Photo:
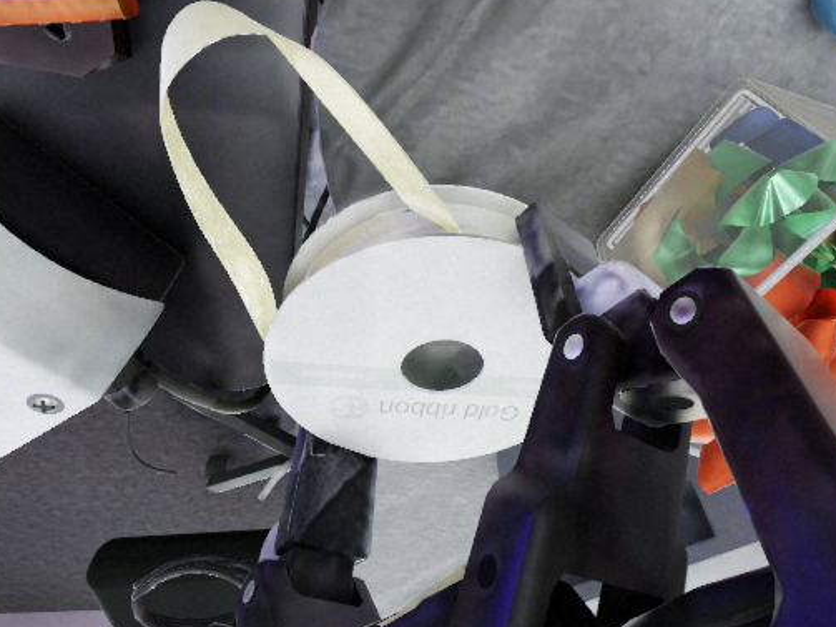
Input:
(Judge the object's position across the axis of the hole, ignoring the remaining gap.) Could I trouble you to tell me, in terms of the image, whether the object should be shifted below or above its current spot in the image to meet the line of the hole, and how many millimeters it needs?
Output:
Below, 2.3 mm
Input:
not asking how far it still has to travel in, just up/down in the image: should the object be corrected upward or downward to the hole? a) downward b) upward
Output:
a
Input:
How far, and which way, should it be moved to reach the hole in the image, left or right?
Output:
1.5 mm right
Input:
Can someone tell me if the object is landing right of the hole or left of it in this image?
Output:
It's landing left of it.
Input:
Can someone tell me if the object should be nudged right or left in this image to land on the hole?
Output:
It should be nudged right.
